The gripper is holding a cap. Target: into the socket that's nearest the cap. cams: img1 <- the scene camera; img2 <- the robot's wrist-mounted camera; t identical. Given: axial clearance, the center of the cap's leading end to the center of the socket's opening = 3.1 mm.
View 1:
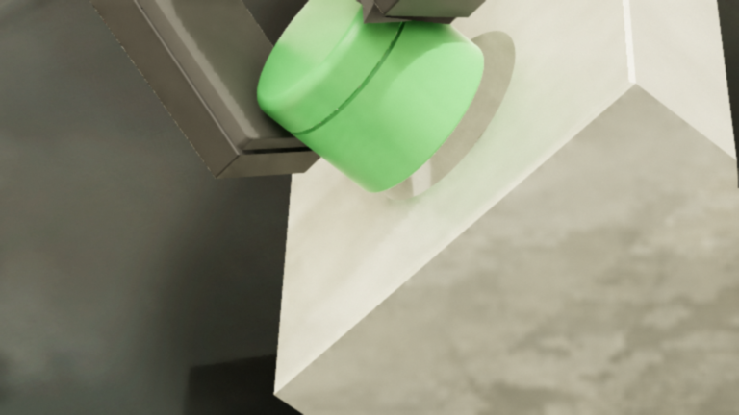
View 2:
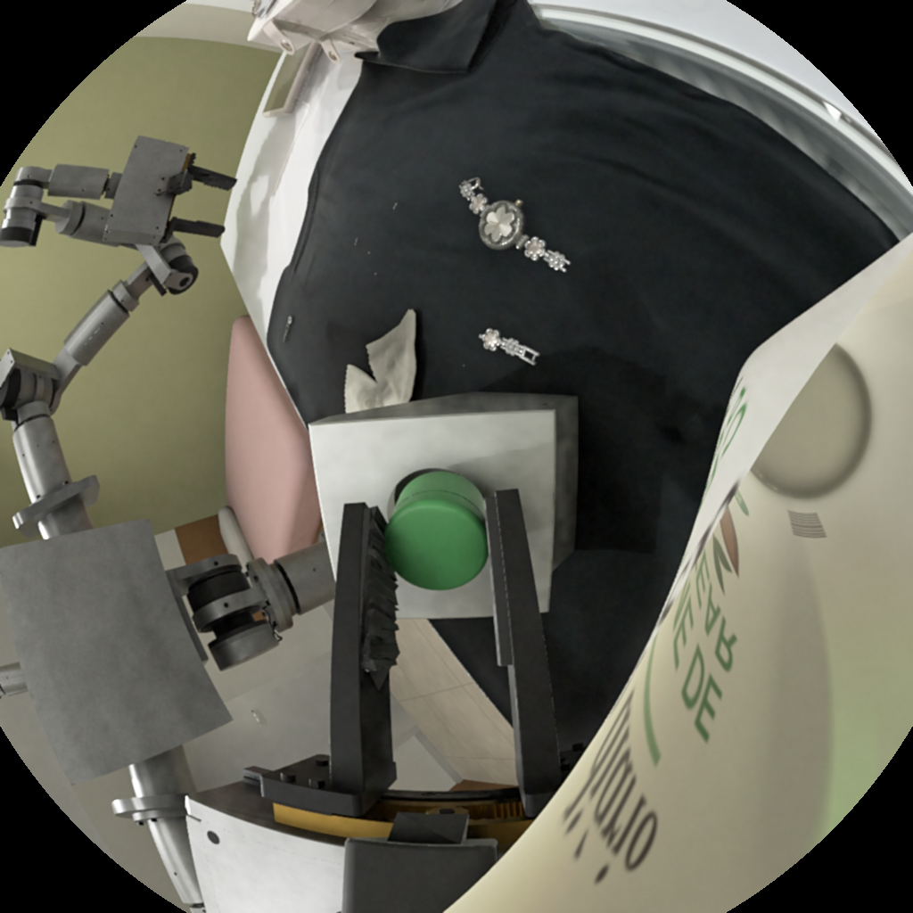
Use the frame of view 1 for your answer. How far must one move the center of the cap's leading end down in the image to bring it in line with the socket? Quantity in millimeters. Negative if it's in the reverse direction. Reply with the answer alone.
-3
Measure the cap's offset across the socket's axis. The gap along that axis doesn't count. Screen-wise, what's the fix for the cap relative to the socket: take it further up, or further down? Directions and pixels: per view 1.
Take it further up on the screen.
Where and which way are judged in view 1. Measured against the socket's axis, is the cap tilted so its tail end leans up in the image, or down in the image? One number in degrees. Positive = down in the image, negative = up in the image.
-2.4
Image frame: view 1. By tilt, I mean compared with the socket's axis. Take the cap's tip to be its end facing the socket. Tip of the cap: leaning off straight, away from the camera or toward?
Toward
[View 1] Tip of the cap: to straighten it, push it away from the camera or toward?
Away
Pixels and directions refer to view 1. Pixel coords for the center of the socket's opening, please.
(446, 114)
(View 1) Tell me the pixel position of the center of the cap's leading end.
(422, 119)
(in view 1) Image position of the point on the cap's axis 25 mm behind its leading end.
(315, 34)
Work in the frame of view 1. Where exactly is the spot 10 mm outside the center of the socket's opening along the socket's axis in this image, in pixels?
(403, 83)
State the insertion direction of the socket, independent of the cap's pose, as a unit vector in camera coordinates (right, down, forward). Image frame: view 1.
[0.75, 0.53, 0.39]
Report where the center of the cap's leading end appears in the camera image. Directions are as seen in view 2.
(441, 513)
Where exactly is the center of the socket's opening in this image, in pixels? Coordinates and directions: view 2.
(434, 514)
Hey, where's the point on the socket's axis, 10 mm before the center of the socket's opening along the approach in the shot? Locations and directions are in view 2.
(432, 525)
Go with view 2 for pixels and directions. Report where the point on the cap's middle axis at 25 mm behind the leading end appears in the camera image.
(435, 549)
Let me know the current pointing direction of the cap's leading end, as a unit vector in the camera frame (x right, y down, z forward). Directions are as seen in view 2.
[0.03, -0.28, 0.96]
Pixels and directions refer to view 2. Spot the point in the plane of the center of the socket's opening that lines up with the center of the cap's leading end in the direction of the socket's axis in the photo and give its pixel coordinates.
(441, 510)
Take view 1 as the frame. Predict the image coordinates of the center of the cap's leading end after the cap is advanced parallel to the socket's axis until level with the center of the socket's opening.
(435, 129)
